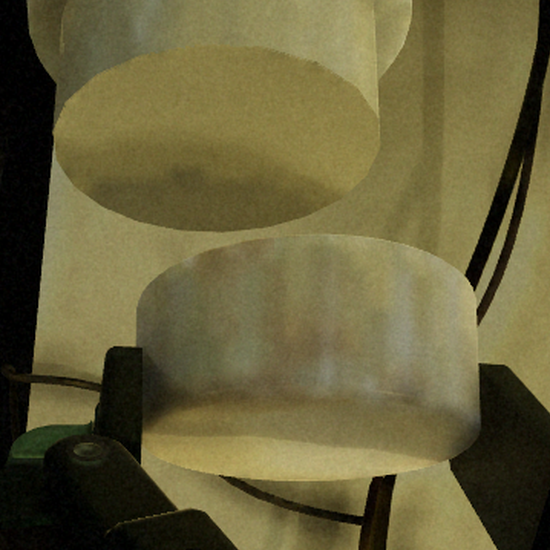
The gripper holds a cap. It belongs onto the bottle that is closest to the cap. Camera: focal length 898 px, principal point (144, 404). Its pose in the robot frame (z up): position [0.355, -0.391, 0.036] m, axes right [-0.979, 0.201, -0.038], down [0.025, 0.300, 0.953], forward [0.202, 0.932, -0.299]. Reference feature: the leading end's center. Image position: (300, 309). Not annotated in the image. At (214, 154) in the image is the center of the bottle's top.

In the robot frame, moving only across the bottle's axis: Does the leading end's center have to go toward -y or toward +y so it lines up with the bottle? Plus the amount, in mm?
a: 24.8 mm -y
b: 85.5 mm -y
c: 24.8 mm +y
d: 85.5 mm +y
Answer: a
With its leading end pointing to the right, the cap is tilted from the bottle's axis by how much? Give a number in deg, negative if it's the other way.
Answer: 0
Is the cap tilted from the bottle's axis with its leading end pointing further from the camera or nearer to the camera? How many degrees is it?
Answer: 0 degrees
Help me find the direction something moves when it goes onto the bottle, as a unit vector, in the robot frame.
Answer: [0.00, 0.00, -1.00]
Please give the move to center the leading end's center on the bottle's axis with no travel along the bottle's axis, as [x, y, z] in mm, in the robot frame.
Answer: [13.4, -24.8, 0.0]
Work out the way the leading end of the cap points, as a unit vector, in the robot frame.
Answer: [-0.01, 0.00, -1.00]
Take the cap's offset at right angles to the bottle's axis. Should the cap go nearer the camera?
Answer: Yes
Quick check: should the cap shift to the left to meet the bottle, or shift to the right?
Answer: It should shift to the left.
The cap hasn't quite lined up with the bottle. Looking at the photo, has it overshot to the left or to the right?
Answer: It has overshot to the right.
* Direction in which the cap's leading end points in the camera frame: [0.04, -0.95, 0.30]
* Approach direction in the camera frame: [0.04, -0.95, 0.30]
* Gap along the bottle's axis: 18.7 mm
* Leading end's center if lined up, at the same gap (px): (213, 253)
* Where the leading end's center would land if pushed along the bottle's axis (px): (299, 220)
